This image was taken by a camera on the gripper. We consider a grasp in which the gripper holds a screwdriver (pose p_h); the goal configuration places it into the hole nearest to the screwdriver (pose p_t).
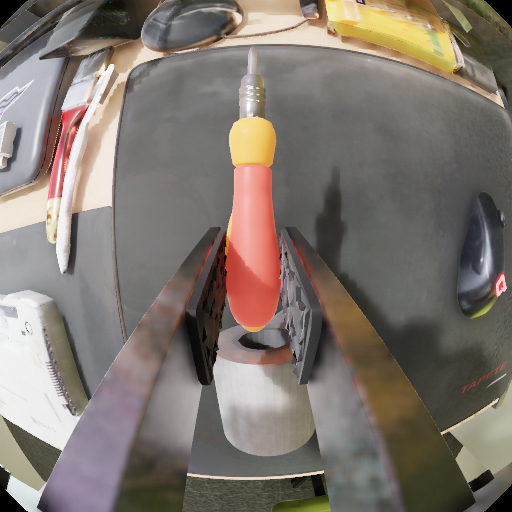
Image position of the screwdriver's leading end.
(253, 329)
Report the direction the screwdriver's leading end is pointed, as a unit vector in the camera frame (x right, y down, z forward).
[0.00, 0.97, 0.23]
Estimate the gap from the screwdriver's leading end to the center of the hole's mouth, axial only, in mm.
9.6 mm
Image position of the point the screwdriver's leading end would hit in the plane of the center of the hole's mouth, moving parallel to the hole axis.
(255, 350)
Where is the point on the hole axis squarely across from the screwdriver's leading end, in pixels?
(262, 319)
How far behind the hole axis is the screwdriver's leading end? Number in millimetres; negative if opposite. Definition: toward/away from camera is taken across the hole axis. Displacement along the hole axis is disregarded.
-11.7
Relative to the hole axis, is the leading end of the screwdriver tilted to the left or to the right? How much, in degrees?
left, 3.5°
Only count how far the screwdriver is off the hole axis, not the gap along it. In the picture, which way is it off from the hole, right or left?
left
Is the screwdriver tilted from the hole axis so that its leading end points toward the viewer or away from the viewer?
away
